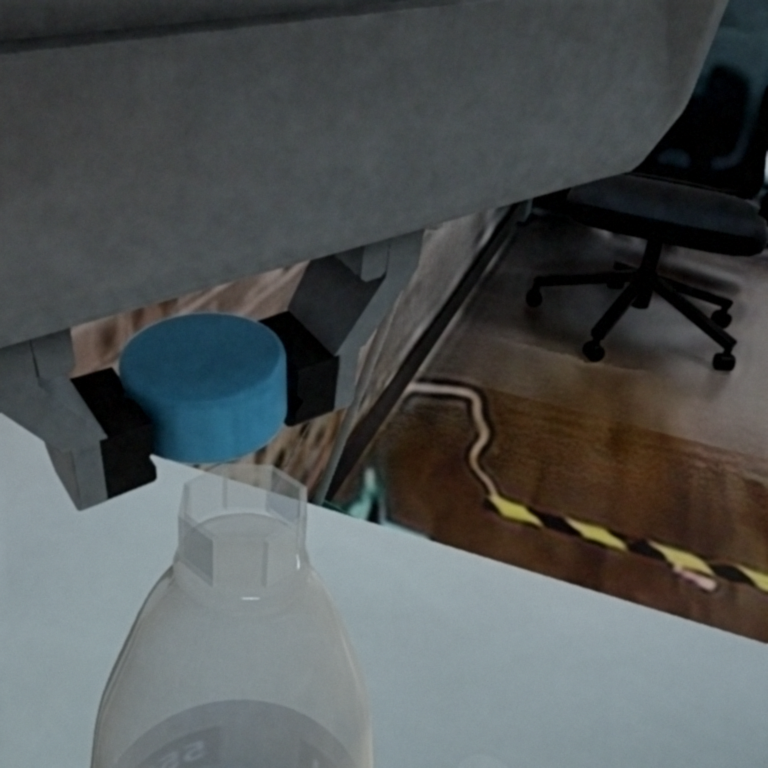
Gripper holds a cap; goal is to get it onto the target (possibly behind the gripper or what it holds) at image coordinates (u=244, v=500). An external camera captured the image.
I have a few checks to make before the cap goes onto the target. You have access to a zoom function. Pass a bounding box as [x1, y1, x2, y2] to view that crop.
[90, 260, 420, 590]
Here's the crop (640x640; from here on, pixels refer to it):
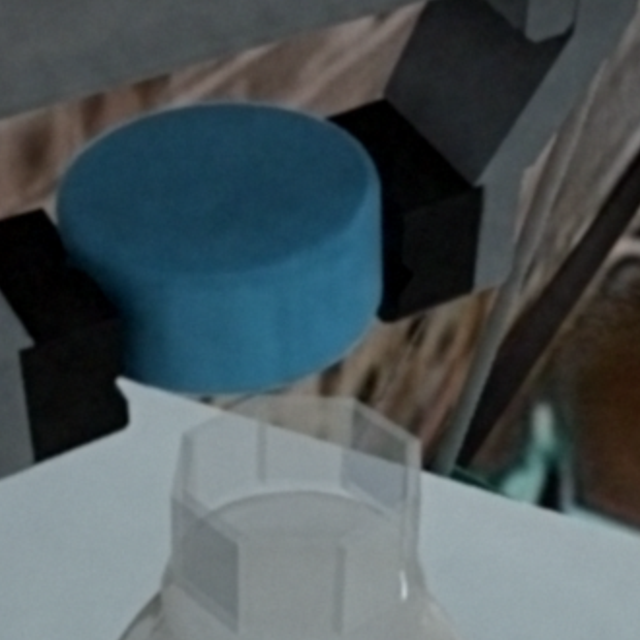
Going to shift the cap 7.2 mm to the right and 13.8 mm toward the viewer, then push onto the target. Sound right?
No. Swing the cap's tail end 4° to the right and 5° away from the viewer, pivoting on its bottom. Then make that move, and guide it straight on.
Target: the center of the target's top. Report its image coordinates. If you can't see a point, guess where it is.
[299, 466]
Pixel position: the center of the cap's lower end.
[229, 301]
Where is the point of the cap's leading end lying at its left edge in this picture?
[72, 307]
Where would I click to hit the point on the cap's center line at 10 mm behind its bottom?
[222, 221]
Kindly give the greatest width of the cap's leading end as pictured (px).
309
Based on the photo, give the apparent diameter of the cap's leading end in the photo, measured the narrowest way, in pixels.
185
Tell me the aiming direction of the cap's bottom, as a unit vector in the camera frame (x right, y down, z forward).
[-0.05, 0.81, 0.58]
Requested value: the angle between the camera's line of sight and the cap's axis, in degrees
52
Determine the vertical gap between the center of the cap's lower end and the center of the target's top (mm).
10.4
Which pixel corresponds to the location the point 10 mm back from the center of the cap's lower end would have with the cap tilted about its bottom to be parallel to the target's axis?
[230, 216]
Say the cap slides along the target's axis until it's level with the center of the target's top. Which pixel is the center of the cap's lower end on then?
[228, 384]
